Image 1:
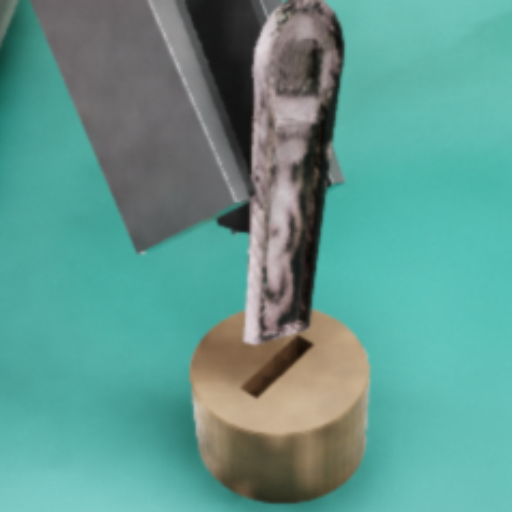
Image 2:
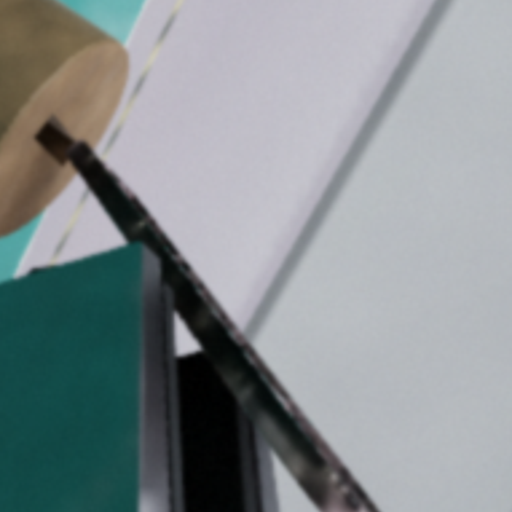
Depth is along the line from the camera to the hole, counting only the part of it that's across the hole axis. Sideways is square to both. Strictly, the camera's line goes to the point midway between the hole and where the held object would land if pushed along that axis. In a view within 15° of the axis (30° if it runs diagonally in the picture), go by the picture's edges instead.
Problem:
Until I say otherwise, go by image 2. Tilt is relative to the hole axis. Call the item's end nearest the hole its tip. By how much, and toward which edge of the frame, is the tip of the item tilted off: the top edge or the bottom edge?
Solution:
12° toward the top edge
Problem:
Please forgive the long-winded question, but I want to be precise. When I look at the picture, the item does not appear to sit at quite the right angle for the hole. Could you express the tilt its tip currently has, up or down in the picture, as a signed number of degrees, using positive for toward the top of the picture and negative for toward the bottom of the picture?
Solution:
+12°
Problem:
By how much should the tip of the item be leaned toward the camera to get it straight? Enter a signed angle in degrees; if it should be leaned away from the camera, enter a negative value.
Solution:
29°
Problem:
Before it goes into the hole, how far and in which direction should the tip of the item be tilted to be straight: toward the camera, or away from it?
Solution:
29° toward the camera
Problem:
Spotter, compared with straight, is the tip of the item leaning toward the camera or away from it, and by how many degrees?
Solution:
Away from the camera, 29°
